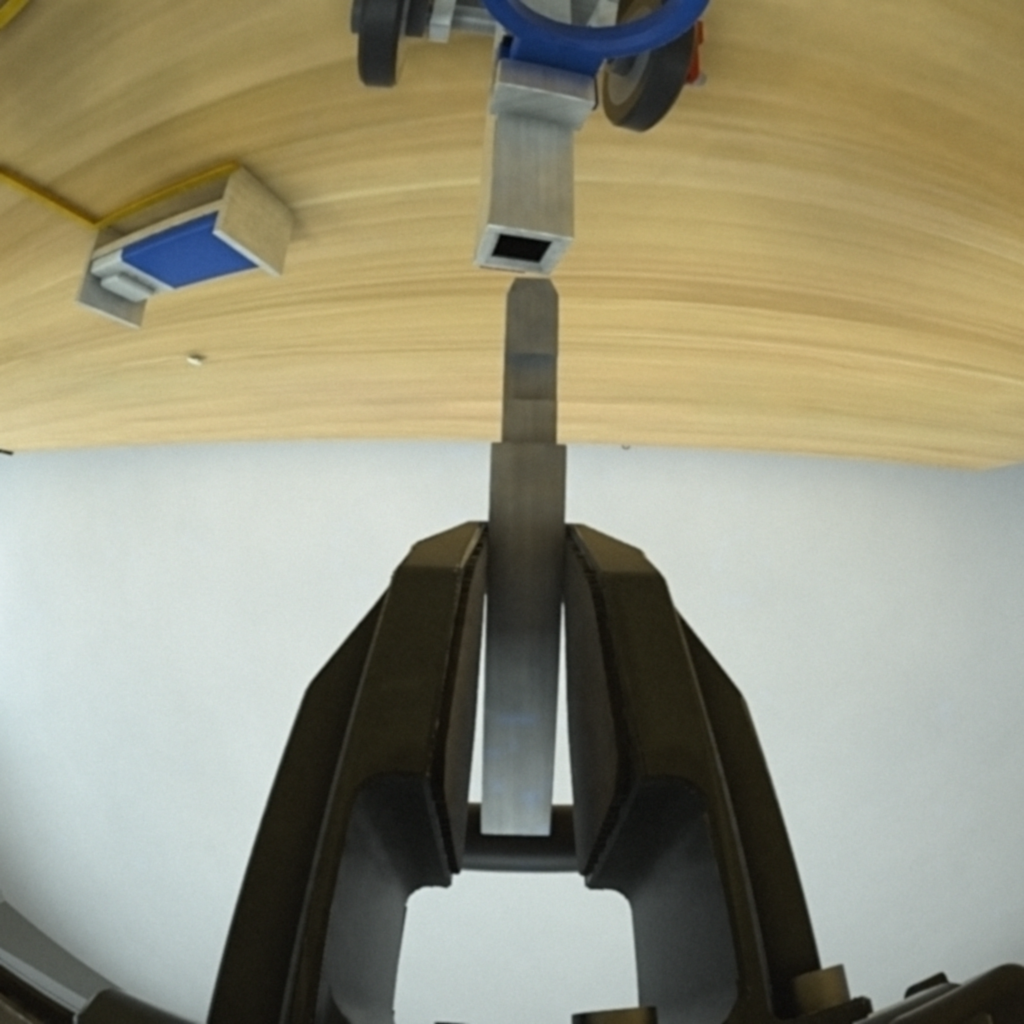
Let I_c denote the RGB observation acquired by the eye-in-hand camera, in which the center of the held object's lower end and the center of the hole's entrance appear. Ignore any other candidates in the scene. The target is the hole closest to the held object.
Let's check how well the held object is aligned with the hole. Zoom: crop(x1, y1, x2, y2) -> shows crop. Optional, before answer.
crop(420, 200, 720, 500)
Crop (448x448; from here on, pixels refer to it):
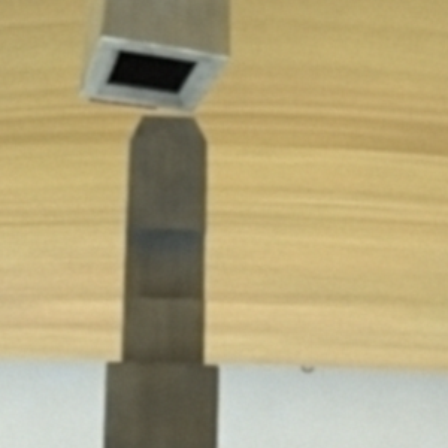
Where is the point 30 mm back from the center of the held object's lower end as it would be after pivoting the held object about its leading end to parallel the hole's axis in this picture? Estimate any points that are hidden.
(158, 368)
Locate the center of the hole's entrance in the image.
(150, 78)
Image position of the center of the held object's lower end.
(167, 126)
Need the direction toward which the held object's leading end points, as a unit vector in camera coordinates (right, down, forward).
[0.03, -1.00, 0.03]
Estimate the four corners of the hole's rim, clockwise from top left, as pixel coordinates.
(117, 51), (204, 65), (180, 103), (100, 91)
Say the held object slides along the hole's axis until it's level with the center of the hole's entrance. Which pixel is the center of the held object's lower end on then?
(168, 91)
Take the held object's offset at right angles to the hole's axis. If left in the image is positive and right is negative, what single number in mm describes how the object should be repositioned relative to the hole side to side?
+2.2 mm
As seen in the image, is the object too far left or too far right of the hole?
Too far right
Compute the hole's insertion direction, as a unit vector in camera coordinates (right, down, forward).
[0.04, -1.00, 0.03]
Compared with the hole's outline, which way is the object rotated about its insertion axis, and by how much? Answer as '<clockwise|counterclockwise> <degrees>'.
counterclockwise 13
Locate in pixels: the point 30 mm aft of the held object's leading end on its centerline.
(161, 368)
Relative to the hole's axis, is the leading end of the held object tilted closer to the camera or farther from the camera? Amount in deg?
0 deg
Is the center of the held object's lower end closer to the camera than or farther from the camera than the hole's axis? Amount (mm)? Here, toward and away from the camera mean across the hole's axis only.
farther, 3.1 mm
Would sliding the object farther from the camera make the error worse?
Yes
